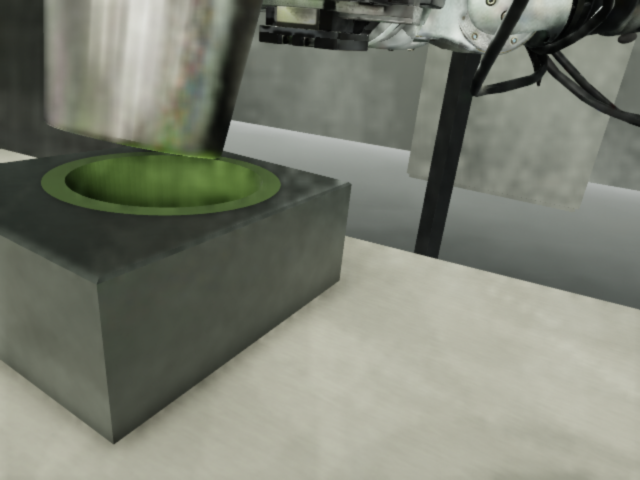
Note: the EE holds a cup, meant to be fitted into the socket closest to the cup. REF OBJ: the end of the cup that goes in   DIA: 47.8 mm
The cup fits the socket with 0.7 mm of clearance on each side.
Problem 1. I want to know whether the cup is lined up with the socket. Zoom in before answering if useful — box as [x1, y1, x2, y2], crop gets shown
[0, 0, 380, 380]
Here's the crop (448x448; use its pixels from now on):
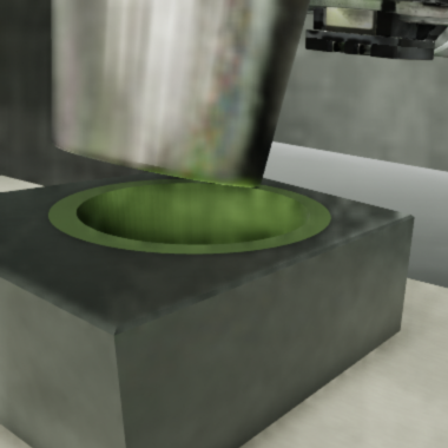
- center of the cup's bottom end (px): (163, 167)
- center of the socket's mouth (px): (200, 208)
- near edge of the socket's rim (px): (205, 244)
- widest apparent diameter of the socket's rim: 233 px
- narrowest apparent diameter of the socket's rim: 61 px
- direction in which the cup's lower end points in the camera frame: [-0.22, 0.96, 0.19]
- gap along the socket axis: 7.4 mm
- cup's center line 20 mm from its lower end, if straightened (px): (158, 74)
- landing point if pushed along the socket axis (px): (165, 198)
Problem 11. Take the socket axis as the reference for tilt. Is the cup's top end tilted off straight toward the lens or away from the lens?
Away from the lens, 8.1 degrees.
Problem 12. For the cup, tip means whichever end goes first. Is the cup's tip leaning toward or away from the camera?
It's leaning toward the camera.
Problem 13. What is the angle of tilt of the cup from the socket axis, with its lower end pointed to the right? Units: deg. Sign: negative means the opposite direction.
-10.4
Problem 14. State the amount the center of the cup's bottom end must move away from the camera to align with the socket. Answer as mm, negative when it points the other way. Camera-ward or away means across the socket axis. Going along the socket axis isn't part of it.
-8.7
